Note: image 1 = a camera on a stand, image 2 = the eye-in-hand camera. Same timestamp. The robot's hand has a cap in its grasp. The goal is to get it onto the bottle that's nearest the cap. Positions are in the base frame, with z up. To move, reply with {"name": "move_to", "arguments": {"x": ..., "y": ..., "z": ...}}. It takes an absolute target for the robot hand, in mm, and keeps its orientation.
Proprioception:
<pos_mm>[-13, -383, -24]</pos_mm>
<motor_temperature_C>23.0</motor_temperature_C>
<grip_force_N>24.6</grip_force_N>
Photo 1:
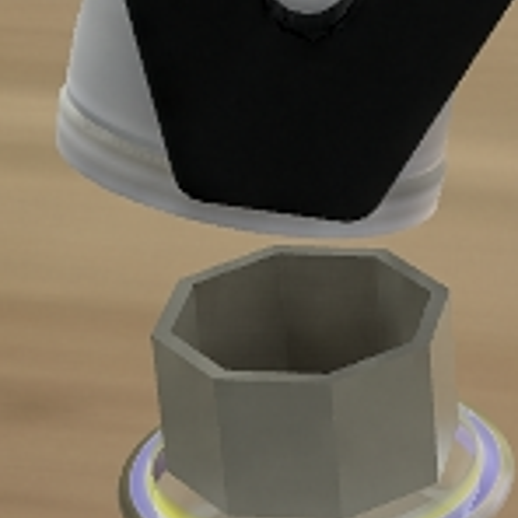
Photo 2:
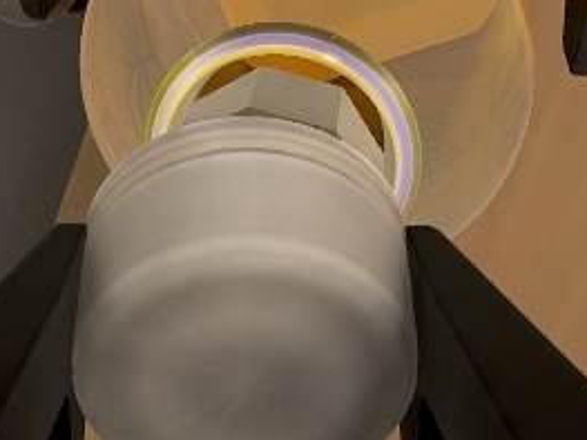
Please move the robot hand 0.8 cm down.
{"name": "move_to", "arguments": {"x": -13, "y": -383, "z": -32}}
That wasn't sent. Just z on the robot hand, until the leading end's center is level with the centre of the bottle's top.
{"name": "move_to", "arguments": {"x": -13, "y": -383, "z": -37}}
